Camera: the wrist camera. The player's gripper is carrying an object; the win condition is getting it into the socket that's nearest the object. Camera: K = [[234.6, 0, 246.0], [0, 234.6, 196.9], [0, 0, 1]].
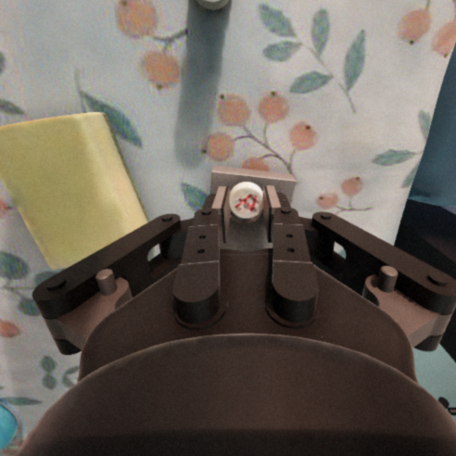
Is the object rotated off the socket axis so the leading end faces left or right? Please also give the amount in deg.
3° right
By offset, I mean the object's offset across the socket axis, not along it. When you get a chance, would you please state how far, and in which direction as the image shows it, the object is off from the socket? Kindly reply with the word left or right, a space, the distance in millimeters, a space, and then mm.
right 2.0 mm
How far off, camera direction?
10.5 mm too close to the camera.
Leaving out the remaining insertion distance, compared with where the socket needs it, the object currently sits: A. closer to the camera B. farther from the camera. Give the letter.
A
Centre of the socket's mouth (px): [245, 208]
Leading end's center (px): [246, 197]
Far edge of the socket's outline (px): [247, 224]
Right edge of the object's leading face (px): [263, 195]
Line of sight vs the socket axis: 26°
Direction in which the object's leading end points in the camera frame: [0.00, -0.41, 0.91]
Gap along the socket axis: 0.0039 m
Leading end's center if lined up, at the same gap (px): [245, 211]
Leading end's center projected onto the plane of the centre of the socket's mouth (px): [246, 195]
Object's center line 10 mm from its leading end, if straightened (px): [247, 203]
